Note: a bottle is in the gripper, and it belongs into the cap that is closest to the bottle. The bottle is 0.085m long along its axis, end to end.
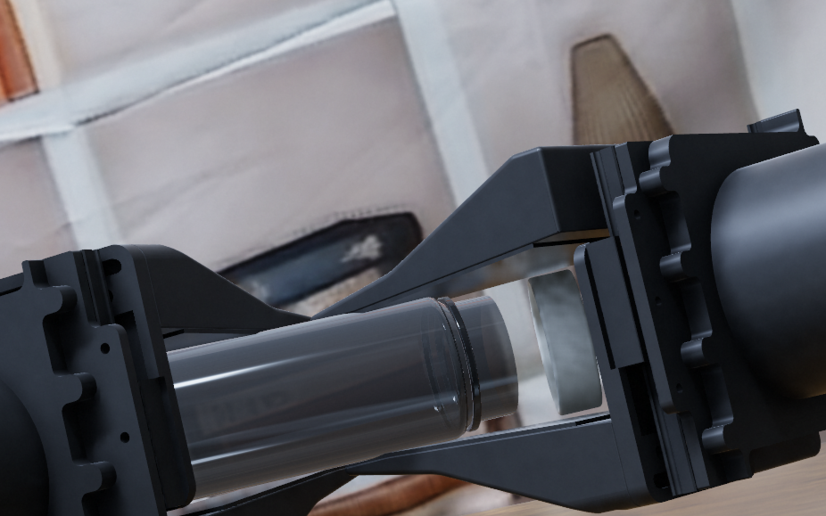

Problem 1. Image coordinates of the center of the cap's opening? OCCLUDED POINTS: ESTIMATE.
(543, 347)

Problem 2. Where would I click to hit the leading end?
(499, 354)

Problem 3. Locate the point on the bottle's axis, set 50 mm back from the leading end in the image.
(304, 398)

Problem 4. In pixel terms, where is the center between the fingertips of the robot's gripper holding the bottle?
(341, 389)

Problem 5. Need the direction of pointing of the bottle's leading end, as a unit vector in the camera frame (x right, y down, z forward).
[0.96, -0.21, 0.21]

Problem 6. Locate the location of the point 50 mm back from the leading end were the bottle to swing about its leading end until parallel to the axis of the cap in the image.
(303, 400)

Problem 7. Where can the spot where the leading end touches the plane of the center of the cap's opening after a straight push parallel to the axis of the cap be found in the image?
(544, 344)

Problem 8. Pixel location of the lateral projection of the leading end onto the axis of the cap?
(498, 357)

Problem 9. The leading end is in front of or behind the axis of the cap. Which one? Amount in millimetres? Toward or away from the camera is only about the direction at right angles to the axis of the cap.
Can't tell exactly from this view: probably between 11 mm in front and 5 mm behind. A closer look or another angle would help.

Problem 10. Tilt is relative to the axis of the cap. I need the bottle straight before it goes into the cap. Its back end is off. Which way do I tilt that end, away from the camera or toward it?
Away from the camera.

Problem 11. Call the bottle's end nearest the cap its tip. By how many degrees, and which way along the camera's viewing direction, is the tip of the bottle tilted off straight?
11° away from the camera
